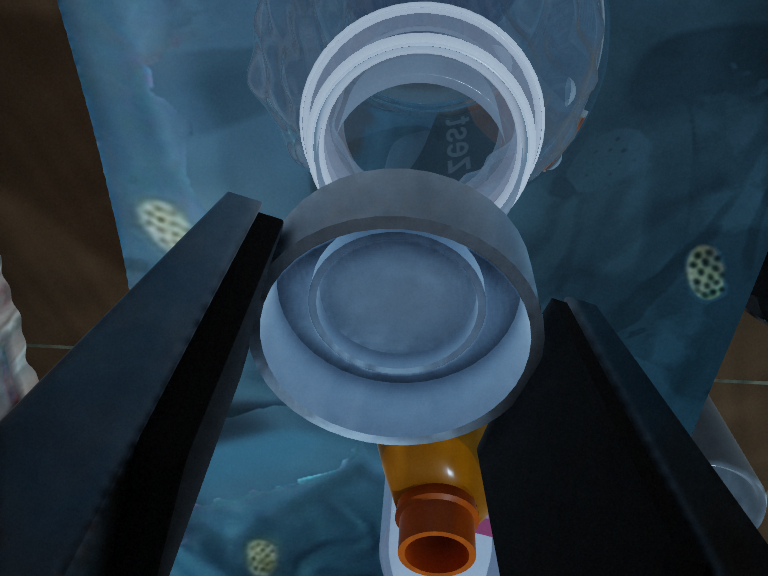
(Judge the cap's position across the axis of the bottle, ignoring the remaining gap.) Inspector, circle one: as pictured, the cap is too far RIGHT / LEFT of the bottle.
Left
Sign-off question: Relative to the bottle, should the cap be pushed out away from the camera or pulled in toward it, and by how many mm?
In toward the camera, 8.1 mm
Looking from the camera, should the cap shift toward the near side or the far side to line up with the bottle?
Near side
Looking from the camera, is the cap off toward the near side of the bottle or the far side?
Far side
